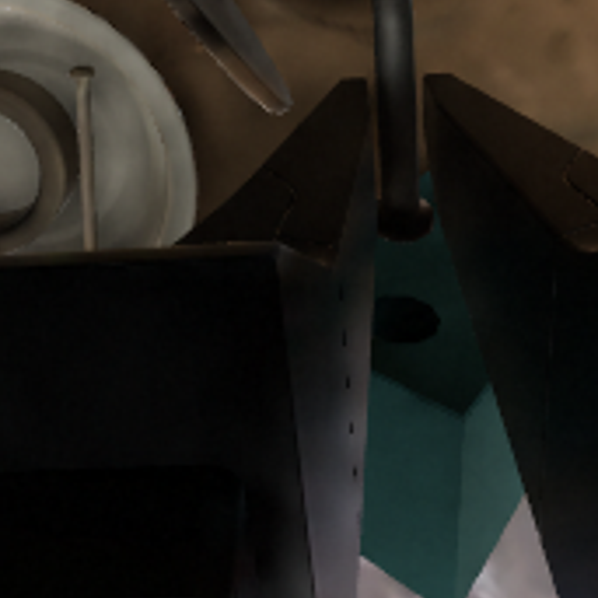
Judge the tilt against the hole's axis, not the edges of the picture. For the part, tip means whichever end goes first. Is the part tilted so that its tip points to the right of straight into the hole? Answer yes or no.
yes
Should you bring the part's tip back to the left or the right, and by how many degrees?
The left, 3.8°
